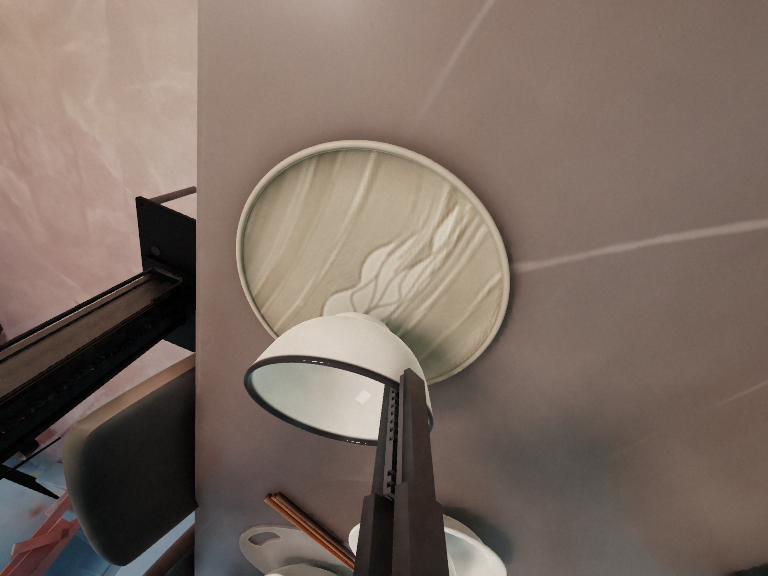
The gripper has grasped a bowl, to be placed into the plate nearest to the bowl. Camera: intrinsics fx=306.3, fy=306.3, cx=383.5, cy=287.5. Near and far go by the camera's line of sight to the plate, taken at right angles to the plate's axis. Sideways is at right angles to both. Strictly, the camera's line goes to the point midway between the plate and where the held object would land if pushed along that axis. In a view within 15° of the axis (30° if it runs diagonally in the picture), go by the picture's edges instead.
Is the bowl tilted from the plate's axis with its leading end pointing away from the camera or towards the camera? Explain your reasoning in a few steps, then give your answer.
Leading end at [359, 332]
50 mm back along its center line: [341, 397]
If it were straight, that would be at [337, 384]
The difference has a component of 13.4 px away from the camera
At about 1.07 px/mm, that's 13.4 / 1.07 = 12.5 mm
Its tail end leans asin(12.5 / 50) = 14° that way, so its leading end points towards the camera
So: Towards

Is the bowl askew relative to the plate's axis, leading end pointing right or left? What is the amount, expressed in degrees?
Left, 7°

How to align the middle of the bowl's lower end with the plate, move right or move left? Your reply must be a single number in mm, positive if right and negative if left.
-10.4

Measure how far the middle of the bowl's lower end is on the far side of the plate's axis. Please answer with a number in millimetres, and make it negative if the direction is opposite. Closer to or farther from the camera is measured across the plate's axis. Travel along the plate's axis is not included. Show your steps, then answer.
Leading end at [359, 332], plate at [362, 292]
Gap along the axis ≈ 15.7 mm
Pushed straight in, it lands at [365, 319]
Its miss has a component of 23.5 px away from the camera
Scale that way ≈ 1.06 px/mm
Offset = 23.5 / 1.06 = 22.2 mm
So: 22.2
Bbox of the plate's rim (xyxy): [239, 147, 504, 387]
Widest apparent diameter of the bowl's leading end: 66 px
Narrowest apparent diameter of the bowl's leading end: 37 px
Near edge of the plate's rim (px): [421, 162]
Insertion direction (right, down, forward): [0.20, -0.50, 0.85]
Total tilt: 16°
